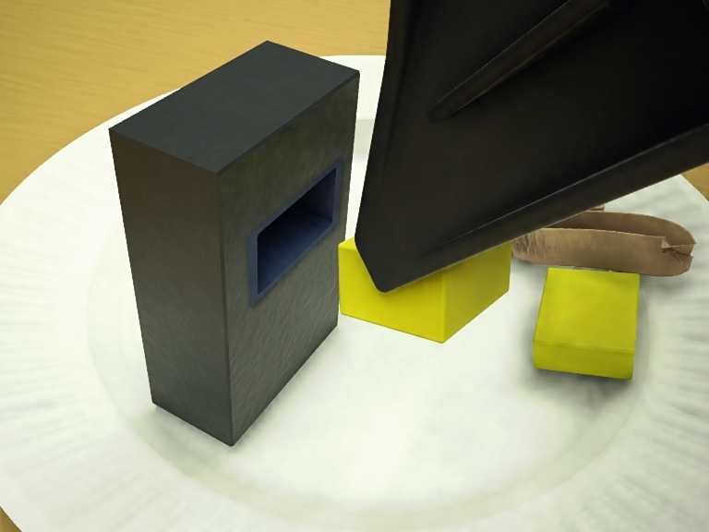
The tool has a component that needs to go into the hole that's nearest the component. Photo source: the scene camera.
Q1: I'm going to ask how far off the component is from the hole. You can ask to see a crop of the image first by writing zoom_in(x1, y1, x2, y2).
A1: zoom_in(200, 10, 590, 400)
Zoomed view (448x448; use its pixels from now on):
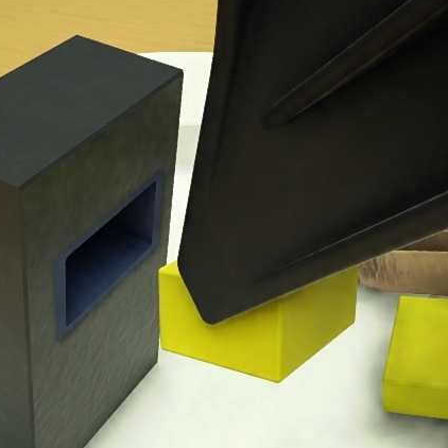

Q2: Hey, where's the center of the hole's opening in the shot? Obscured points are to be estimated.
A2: [112, 251]

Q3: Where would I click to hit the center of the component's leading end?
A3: [205, 284]

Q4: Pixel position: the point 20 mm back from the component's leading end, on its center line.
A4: [298, 305]

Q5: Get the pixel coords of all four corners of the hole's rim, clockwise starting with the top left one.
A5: [65, 258], [156, 179], [151, 245], [65, 328]

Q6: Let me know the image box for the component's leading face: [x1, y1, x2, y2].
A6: [156, 224, 246, 350]

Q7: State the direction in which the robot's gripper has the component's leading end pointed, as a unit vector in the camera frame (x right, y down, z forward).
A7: [-0.82, -0.20, 0.54]

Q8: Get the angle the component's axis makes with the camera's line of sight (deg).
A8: 59°

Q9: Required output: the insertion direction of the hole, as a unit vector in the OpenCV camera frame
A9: [-0.87, -0.37, 0.33]

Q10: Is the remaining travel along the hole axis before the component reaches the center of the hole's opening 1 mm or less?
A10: no

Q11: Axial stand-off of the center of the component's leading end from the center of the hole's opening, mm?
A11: 19 mm

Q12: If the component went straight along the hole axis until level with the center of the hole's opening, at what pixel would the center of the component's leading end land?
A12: [120, 248]

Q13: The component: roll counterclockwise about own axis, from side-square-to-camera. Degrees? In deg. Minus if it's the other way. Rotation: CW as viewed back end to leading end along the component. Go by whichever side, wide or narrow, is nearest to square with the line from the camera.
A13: 25

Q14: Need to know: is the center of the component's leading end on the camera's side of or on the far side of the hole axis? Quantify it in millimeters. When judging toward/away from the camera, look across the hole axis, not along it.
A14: far side, 3 mm

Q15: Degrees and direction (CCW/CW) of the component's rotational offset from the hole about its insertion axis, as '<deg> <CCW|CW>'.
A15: 13 CW

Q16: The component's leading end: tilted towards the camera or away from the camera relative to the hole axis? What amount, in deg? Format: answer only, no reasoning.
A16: away, 14°

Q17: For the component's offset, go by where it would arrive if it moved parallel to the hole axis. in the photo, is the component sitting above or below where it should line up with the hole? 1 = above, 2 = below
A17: 1

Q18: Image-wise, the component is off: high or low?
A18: High

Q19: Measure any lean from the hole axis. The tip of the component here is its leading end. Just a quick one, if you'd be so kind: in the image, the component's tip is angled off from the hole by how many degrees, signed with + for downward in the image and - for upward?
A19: +8°

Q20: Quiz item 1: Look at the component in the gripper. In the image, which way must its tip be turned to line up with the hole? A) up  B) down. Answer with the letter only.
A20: A
